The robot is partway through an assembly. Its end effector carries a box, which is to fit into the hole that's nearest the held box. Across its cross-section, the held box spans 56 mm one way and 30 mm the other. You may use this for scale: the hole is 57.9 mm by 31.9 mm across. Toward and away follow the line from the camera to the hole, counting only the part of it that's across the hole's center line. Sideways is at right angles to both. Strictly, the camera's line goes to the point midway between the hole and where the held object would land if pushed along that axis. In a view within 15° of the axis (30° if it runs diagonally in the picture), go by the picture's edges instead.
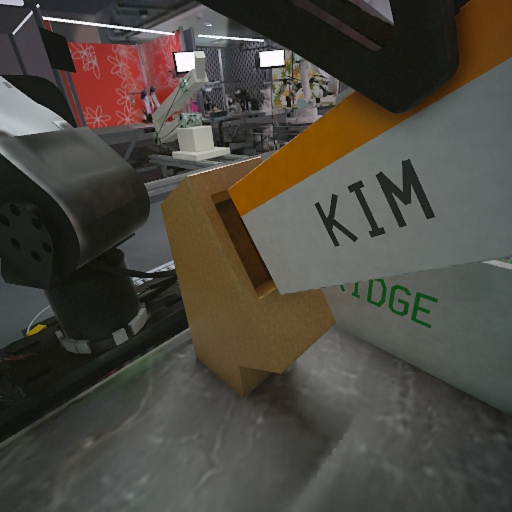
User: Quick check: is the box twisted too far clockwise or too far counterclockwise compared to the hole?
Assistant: counterclockwise
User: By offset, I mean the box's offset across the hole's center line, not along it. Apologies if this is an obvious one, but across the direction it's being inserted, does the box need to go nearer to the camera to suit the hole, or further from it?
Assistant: nearer
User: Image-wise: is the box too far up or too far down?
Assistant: Too far down
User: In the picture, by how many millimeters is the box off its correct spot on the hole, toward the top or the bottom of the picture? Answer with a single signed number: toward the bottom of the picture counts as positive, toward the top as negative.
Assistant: +1 mm
